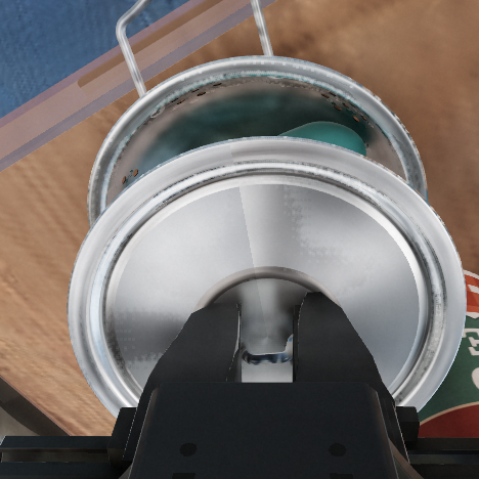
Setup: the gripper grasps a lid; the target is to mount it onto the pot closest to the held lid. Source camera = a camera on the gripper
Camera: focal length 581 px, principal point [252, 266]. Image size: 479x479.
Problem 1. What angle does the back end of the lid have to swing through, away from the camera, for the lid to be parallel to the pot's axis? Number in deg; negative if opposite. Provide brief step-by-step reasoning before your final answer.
If it were straight, the lid would be seen about 42° from end-on
It's seen about 34° from end-on
Its back end leans 42 - 34 = 8° towards the camera, so its leading end points away from the camera
Final answer: 8

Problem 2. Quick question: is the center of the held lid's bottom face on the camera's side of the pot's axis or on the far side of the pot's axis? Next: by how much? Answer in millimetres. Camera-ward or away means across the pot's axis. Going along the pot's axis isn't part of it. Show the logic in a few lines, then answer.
Leading end at [266, 326], pot at [258, 229]
Gap along the axis ≈ 34.5 mm
Pushed straight on, it lands at [262, 250]
Its miss has a component of 21.8 px away from the camera
Scale that way ≈ 2.76 px/mm
Offset = 21.8 / 2.76 = 7.9 mm
Final answer: 7.9 mm to the far side

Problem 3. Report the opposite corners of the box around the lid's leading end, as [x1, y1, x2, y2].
[70, 136, 461, 465]

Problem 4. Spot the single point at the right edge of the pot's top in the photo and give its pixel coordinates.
[428, 219]

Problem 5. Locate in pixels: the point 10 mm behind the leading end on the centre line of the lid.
[268, 349]

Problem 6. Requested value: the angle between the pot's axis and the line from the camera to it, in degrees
32

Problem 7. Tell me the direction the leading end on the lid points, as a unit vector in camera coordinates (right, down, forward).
[-0.02, -0.47, 0.88]
